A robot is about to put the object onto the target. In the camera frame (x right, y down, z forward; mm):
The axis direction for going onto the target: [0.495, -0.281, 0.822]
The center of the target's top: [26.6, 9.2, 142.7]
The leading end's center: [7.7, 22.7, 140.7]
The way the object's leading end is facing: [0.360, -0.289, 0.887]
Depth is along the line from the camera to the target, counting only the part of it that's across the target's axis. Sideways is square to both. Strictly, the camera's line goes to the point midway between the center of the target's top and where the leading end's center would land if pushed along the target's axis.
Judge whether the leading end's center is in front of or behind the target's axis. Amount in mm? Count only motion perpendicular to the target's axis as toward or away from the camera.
Behind, 17.8 mm
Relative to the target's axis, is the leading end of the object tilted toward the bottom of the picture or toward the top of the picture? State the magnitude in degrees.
Up, 6 degrees
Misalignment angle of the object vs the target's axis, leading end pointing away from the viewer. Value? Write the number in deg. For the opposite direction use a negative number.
+6
